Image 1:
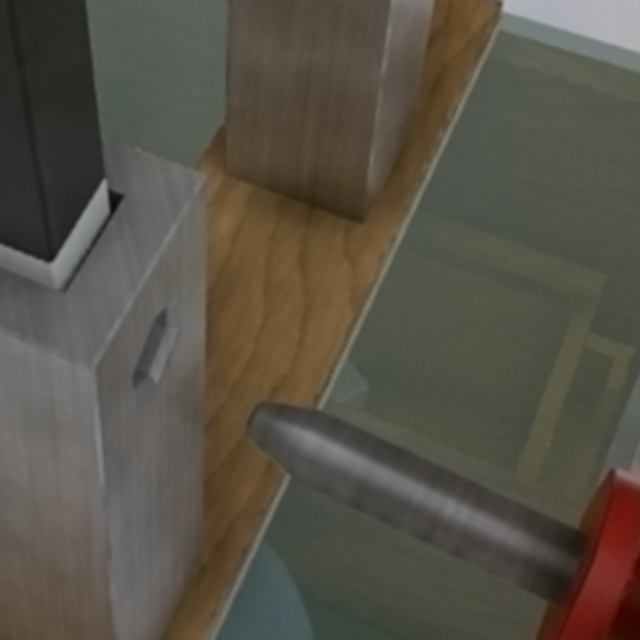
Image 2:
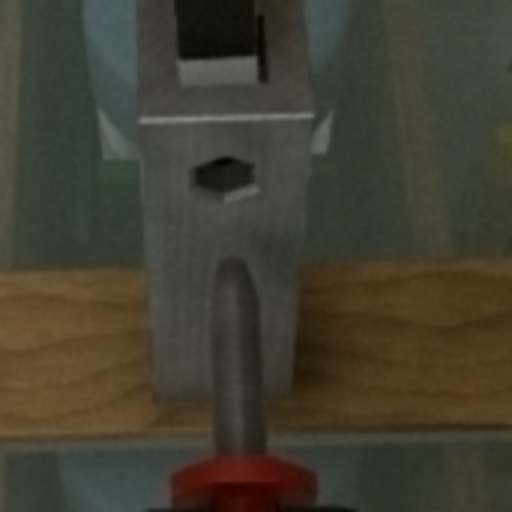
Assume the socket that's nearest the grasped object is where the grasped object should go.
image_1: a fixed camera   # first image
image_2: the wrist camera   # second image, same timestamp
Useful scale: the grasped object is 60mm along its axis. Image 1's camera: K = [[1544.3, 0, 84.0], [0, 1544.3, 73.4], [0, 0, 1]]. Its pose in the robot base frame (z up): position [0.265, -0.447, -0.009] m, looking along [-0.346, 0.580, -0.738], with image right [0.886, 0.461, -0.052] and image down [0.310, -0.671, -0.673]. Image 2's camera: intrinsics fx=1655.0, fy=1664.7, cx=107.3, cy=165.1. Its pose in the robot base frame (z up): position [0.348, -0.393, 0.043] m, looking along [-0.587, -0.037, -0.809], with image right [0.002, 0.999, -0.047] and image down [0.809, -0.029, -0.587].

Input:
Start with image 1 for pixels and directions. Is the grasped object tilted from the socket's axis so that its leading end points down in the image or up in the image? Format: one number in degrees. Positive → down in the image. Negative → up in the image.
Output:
-2.6

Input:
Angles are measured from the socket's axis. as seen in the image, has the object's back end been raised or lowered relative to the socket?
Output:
it's been lowered.

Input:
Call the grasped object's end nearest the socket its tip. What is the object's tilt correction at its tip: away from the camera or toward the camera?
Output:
The tip needs 4.4° away from the camera.

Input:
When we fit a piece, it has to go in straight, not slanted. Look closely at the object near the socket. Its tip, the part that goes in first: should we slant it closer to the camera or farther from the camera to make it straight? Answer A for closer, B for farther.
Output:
B

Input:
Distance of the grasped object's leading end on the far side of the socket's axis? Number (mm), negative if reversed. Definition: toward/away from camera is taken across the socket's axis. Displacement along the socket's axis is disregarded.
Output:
4.6

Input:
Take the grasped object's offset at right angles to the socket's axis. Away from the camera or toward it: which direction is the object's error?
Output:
Away from the camera.

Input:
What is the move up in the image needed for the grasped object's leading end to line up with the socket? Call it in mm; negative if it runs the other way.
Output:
2.0

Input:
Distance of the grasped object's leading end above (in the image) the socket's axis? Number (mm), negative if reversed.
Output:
-2.0
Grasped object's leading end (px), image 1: (251, 417)
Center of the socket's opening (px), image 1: (155, 351)
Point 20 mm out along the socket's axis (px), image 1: (390, 447)
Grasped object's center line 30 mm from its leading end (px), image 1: (610, 587)
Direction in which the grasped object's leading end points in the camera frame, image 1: [-0.89, -0.37, 0.28]
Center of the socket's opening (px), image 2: (225, 179)
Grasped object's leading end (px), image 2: (231, 262)
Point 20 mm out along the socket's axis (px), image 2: (233, 326)
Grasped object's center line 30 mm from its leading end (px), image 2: (243, 508)
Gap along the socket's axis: 8.4 mm
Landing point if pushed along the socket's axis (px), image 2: (228, 203)
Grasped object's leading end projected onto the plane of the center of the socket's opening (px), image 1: (159, 378)
